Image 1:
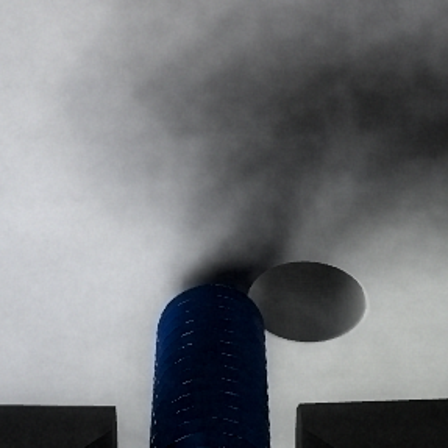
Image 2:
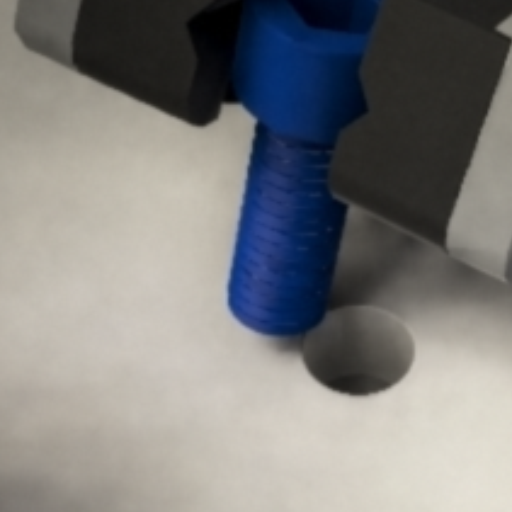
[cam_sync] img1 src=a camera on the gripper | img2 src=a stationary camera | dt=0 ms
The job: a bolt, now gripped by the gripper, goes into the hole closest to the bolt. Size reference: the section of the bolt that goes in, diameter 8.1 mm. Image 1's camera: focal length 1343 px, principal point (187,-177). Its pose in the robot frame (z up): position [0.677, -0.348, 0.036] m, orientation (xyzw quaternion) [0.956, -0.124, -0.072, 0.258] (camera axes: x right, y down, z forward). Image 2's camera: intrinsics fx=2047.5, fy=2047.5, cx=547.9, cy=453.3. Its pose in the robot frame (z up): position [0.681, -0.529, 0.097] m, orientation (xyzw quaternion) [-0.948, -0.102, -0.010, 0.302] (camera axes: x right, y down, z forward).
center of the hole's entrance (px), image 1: (306,303)
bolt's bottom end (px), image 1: (210,325)
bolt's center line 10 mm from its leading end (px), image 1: (210,418)
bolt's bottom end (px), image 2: (276,303)
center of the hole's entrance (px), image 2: (358,348)
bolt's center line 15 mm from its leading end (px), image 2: (305,152)
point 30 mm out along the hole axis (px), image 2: (360,81)
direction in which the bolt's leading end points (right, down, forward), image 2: [-0.24, 0.71, 0.66]
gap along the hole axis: 2.0 mm
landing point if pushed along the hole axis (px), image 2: (276,319)
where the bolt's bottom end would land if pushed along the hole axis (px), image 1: (212,304)

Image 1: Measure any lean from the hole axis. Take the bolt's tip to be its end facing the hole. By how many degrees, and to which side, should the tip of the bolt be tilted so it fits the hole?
3° to the right

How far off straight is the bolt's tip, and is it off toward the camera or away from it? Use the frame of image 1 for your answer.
15°, away from the camera

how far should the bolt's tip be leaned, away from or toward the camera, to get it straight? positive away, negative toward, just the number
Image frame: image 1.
-15°

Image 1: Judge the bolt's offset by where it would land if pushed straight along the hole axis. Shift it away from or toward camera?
Toward
